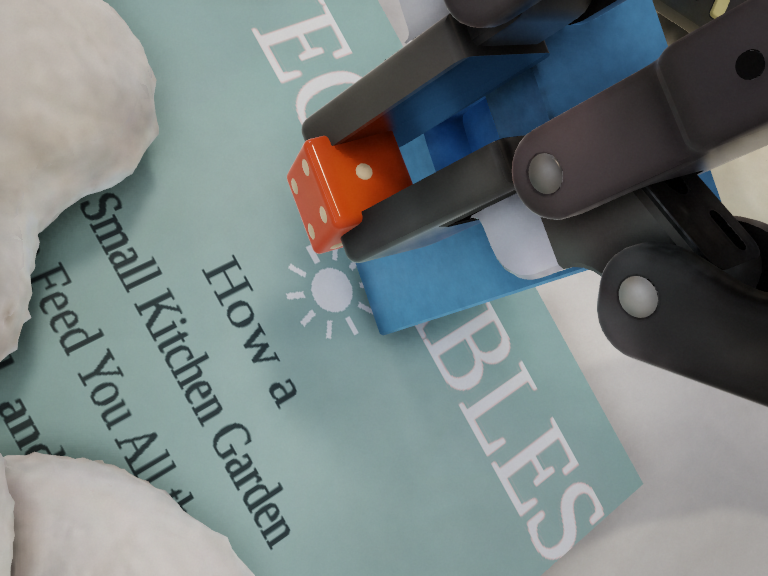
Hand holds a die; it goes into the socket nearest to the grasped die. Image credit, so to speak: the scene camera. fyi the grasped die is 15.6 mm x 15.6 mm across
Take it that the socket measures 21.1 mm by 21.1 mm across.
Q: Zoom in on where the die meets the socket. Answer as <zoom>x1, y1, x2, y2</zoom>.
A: <zoom>280, 0, 630, 350</zoom>
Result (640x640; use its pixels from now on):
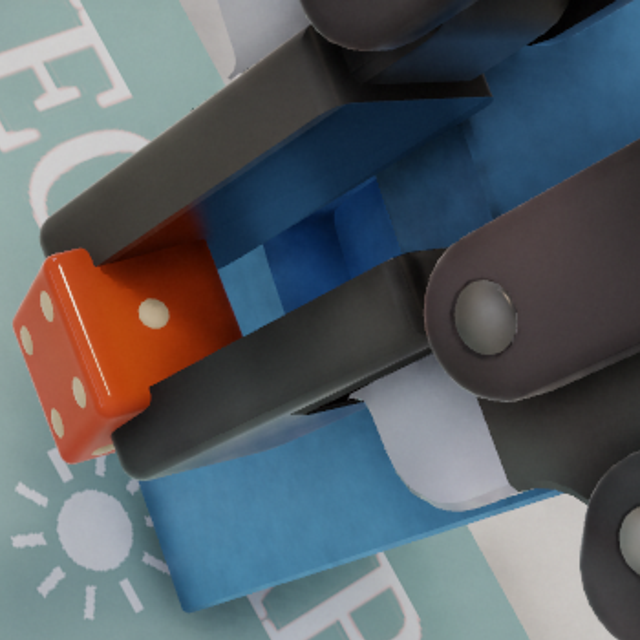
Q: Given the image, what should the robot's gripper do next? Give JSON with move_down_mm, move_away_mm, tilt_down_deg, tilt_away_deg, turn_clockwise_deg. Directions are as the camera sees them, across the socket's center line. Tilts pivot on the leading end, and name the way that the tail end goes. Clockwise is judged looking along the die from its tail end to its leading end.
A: {"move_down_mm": -0.4, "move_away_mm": 0.0, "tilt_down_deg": -2, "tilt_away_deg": -7, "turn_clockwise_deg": 6}
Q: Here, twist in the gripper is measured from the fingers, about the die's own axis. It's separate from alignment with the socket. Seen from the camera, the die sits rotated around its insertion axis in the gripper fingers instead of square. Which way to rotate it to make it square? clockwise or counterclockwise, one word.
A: clockwise
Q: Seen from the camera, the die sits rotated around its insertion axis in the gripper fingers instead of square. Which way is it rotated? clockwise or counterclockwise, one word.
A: counterclockwise
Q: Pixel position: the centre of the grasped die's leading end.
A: [206, 325]
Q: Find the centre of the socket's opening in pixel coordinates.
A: [341, 290]
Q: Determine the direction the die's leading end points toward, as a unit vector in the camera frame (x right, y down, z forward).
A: [0.89, -0.28, 0.37]
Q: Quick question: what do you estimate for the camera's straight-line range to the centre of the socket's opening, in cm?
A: 16.3 cm
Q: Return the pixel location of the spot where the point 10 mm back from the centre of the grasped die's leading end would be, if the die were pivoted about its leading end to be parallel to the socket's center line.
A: [112, 346]
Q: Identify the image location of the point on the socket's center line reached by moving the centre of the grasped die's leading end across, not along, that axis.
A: [205, 321]
